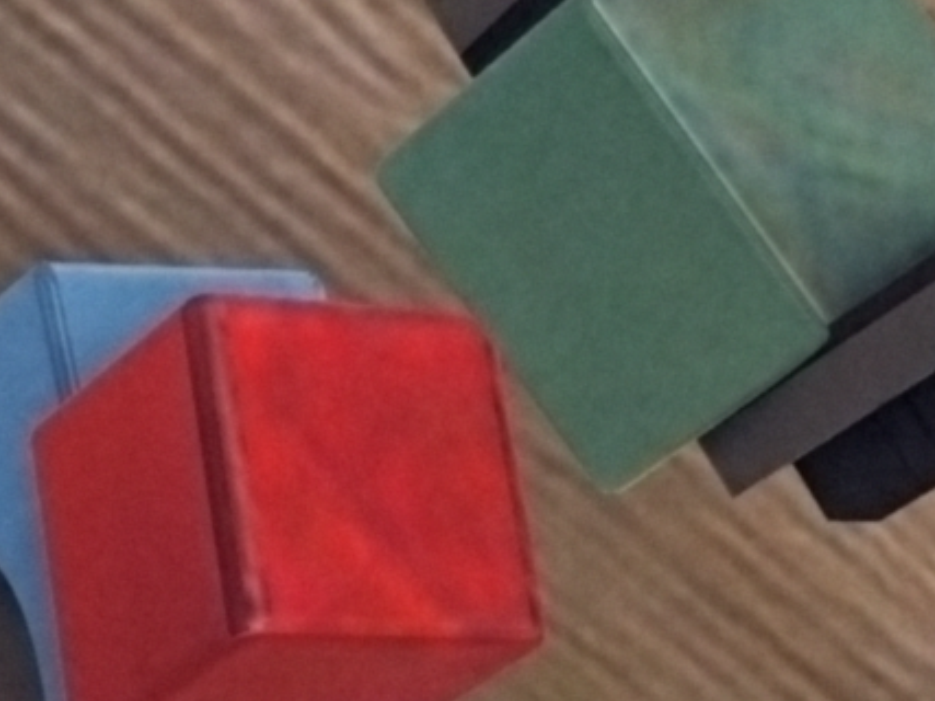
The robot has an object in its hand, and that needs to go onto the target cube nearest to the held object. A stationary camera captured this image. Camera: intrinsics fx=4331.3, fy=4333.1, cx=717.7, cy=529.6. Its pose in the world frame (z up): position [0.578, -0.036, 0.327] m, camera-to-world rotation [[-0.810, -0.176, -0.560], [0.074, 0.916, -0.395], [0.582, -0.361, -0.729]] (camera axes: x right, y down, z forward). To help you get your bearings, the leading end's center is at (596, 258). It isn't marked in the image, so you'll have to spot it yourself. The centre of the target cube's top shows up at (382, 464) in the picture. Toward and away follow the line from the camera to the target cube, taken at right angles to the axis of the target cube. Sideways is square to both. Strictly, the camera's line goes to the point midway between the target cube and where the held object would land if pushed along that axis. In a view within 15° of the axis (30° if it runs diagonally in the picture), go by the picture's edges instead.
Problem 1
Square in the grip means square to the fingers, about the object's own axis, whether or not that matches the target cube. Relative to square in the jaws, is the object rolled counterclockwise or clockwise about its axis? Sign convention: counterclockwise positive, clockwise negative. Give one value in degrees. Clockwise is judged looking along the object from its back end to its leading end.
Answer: +6
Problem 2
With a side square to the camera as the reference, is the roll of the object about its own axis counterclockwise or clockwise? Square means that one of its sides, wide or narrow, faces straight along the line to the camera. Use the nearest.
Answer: Clockwise
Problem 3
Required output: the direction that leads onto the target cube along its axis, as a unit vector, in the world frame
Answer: [0.00, 0.00, -1.00]
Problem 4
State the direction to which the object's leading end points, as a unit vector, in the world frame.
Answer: [0.00, 0.02, -1.00]
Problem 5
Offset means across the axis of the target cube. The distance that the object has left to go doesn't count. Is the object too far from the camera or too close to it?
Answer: Too far from the camera, by 7.0 mm.
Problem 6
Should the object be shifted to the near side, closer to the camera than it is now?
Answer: Yes
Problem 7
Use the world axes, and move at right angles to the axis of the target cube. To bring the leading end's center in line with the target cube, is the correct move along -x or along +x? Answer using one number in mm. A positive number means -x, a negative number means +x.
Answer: -3.1
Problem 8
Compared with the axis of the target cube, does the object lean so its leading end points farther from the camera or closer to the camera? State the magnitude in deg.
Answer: Closer, 1 degree
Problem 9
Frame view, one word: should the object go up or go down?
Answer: down
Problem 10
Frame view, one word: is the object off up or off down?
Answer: up
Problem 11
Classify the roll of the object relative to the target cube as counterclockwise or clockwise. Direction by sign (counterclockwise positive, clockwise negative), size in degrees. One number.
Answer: +33
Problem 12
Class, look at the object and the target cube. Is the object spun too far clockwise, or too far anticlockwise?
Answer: anticlockwise
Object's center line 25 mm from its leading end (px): (789, 111)
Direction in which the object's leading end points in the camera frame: [-0.58, 0.38, 0.72]
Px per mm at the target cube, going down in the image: 12.6
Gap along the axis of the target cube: 26.5 mm
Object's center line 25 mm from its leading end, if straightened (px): (790, 117)
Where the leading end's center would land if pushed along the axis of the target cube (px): (412, 391)
